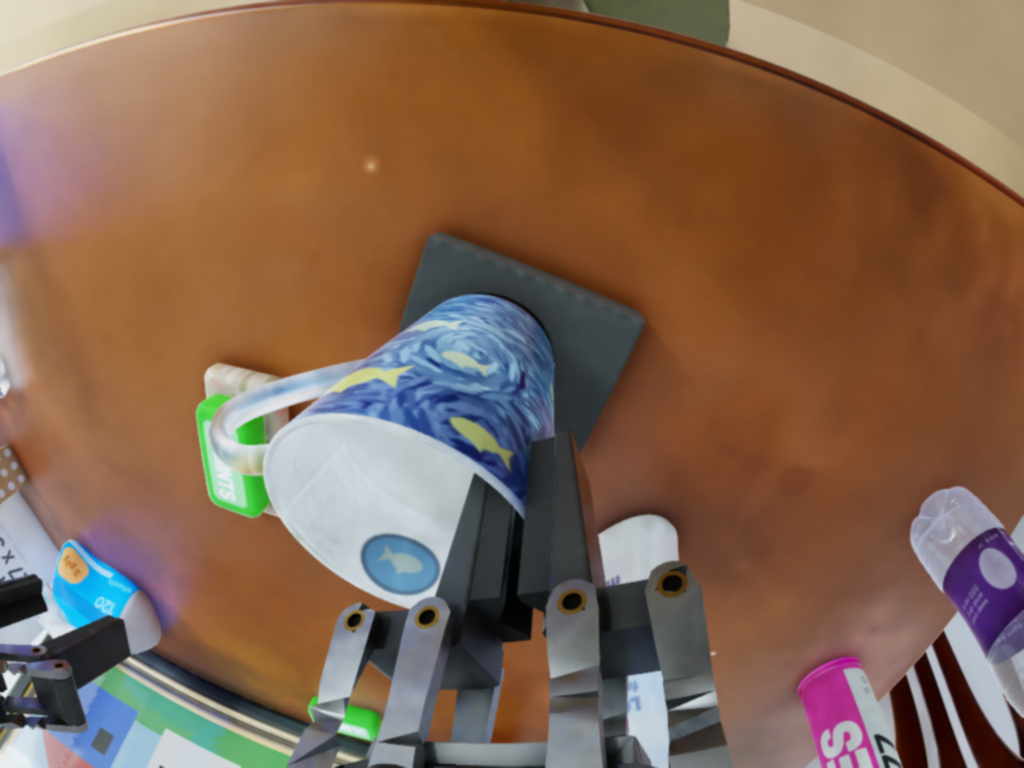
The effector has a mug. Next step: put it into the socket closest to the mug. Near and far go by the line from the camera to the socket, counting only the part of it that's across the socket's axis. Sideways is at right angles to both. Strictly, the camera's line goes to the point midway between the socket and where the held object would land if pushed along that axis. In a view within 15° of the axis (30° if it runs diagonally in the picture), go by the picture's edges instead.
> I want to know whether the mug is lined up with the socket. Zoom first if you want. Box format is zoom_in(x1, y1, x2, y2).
zoom_in(290, 160, 750, 620)
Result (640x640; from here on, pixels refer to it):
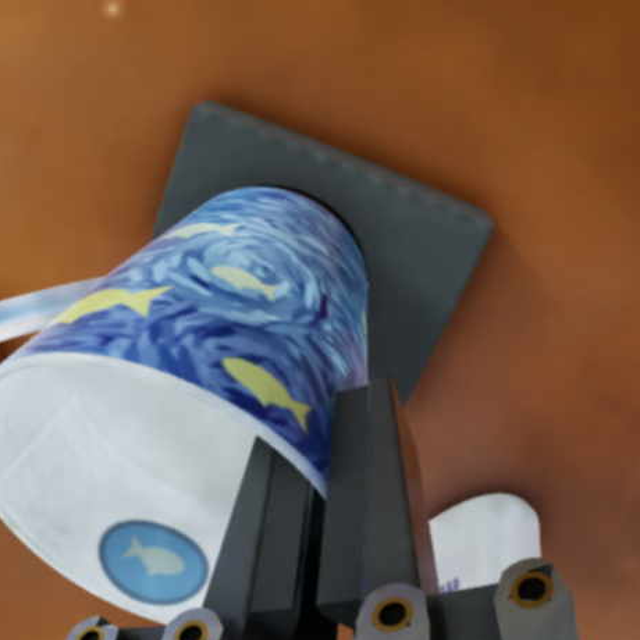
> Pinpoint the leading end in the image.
[272, 271]
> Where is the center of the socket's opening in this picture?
[271, 279]
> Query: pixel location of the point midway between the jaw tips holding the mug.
[341, 436]
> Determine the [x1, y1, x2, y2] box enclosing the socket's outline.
[179, 185, 367, 365]
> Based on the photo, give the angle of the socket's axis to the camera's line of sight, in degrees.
22°
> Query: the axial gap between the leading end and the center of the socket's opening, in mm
18.7 mm
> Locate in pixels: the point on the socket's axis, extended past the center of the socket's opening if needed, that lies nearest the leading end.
[262, 297]
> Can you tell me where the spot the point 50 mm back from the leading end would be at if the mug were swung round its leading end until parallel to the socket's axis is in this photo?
[242, 331]
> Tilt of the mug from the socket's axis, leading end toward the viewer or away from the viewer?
Toward
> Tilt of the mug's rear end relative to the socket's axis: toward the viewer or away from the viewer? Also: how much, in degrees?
Away, 14°
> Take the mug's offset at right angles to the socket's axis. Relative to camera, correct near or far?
Far
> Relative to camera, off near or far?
Near
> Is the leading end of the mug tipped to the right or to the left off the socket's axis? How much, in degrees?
0°
